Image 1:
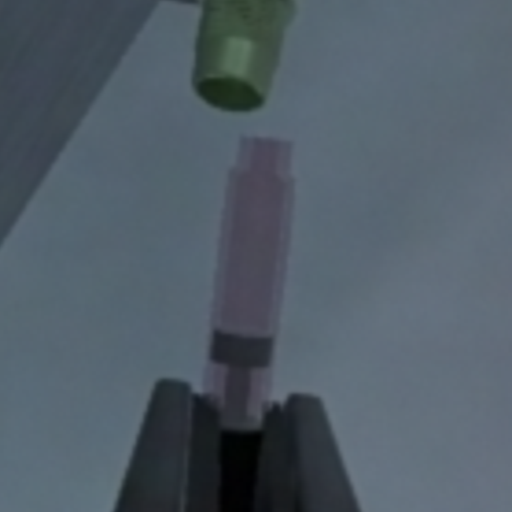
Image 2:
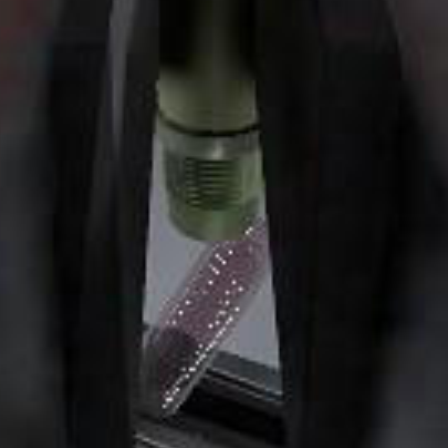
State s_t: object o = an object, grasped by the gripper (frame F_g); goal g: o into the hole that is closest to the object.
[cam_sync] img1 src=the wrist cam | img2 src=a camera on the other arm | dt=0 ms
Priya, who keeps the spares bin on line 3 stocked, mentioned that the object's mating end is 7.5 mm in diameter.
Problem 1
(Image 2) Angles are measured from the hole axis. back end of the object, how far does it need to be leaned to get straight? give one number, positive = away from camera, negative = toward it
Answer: -4°

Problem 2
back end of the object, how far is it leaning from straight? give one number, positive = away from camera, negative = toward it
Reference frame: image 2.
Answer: +4°

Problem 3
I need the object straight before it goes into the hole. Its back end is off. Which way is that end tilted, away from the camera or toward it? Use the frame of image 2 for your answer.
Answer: Away from the camera.

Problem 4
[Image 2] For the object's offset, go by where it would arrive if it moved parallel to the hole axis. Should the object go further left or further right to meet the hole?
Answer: left

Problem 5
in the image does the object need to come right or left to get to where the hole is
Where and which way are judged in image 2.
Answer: left

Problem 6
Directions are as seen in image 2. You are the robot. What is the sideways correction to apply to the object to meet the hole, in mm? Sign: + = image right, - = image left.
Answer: -4.0 mm

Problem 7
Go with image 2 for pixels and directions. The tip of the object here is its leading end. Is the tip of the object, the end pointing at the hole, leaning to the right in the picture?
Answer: Yes

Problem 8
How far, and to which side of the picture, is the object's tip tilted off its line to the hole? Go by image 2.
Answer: 24° to the right

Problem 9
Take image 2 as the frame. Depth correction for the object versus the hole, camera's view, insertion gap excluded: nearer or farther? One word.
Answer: nearer

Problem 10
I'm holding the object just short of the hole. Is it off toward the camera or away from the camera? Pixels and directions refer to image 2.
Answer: It's off away from the camera.

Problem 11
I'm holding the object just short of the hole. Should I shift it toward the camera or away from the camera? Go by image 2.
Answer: I should shift it toward the camera.
